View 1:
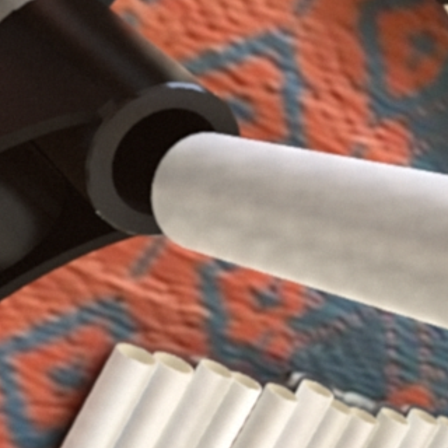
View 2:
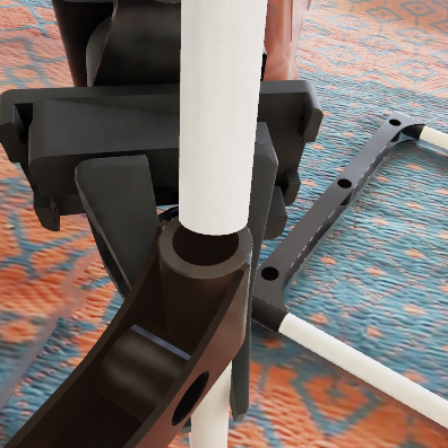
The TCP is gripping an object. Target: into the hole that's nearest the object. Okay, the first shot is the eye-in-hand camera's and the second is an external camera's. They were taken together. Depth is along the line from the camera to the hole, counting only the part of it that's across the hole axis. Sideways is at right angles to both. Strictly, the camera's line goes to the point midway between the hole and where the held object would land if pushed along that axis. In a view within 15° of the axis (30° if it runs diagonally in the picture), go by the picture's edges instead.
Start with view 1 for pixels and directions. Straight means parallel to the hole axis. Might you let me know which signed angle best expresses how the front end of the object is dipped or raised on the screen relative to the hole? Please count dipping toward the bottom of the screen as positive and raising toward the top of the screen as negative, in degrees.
+15.0°
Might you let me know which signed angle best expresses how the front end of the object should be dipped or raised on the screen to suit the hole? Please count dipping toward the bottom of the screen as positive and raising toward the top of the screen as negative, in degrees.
-15.0°
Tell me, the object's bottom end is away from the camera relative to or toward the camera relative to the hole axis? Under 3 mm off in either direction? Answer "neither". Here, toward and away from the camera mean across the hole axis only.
neither
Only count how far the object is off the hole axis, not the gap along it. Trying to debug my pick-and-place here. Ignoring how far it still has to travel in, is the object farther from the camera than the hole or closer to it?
Farther
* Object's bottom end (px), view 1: (204, 192)
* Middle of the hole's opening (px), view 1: (167, 162)
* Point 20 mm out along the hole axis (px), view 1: (245, 234)
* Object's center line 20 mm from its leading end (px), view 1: (307, 216)
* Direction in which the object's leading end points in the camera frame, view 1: [-0.66, -0.13, 0.74]
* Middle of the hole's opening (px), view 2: (205, 240)
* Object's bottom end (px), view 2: (213, 217)
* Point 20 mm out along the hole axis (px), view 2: (205, 166)
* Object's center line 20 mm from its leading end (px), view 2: (218, 119)
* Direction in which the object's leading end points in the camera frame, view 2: [-0.13, 0.86, 0.49]
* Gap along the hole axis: 7.4 mm
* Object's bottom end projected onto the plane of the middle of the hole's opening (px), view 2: (213, 242)
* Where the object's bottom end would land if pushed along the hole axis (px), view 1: (177, 167)
